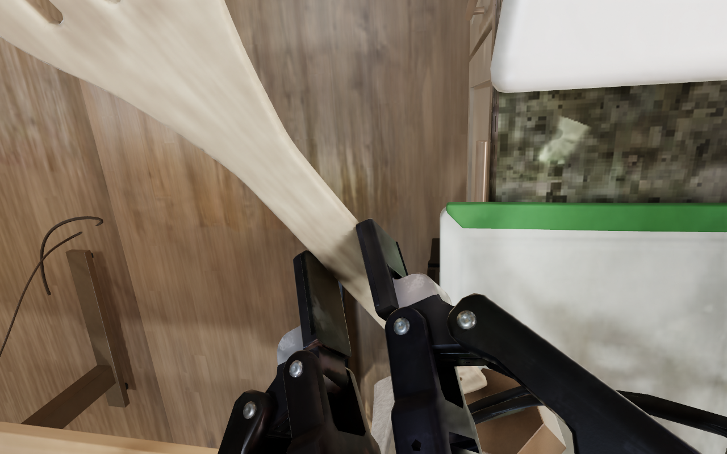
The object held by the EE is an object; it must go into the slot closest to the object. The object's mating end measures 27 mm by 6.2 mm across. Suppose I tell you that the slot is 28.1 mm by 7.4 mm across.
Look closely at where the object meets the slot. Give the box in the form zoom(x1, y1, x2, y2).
zoom(350, 264, 540, 454)
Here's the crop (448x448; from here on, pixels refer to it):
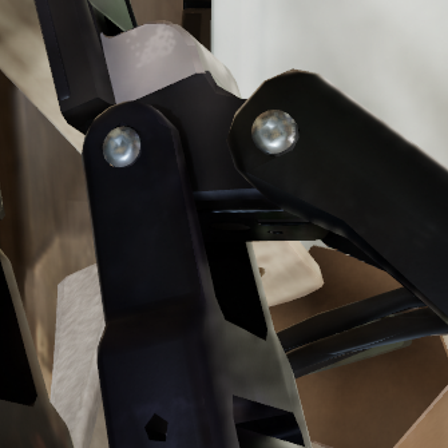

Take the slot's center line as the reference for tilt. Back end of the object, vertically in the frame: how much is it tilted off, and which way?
2°, up

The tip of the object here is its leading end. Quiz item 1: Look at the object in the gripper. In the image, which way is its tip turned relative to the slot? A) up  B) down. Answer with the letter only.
B

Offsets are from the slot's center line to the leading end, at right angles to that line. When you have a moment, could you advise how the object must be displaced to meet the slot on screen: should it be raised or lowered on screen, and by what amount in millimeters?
Lowered, 14.3 mm

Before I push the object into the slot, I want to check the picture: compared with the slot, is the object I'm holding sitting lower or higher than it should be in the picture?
higher

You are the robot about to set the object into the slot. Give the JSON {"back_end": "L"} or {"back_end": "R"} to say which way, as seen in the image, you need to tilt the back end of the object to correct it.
{"back_end": "L"}

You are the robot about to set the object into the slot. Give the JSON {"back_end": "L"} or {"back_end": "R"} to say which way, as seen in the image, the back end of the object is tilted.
{"back_end": "R"}

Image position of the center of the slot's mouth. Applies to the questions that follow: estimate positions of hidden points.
(343, 345)

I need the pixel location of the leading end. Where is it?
(274, 294)

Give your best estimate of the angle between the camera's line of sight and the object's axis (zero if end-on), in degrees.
27 deg

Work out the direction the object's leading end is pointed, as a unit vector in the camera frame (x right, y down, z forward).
[0.49, 0.62, 0.61]

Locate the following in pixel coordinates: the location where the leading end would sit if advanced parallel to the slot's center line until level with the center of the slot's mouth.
(277, 297)
